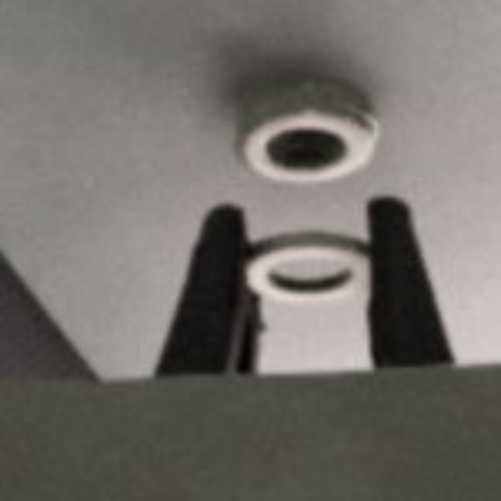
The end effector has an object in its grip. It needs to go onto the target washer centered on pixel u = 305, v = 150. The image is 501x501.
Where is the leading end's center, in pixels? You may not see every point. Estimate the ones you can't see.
x=308, y=262

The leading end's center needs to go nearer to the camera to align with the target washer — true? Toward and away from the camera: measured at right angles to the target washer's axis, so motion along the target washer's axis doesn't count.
Yes

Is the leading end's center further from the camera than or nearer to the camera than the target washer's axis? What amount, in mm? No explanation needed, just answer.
Further, 4 mm

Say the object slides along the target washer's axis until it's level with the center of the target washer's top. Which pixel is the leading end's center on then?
x=305, y=165

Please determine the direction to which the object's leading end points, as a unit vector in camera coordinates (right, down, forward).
[0.04, -0.85, 0.53]

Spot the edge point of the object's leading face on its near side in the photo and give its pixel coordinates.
x=307, y=230

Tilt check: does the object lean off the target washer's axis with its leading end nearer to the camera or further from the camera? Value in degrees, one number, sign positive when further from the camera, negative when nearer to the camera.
1

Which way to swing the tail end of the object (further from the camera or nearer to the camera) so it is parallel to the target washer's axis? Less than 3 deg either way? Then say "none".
none

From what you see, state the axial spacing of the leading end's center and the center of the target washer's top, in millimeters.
15 mm

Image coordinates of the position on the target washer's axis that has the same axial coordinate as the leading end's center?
x=308, y=249

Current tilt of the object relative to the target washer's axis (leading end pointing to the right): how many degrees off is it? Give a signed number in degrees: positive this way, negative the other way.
0

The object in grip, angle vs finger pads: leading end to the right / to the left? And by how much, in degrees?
Hard to tell from this view: somewhere between 37 deg left and 16 deg right. I'd look again from closer, or from another side.
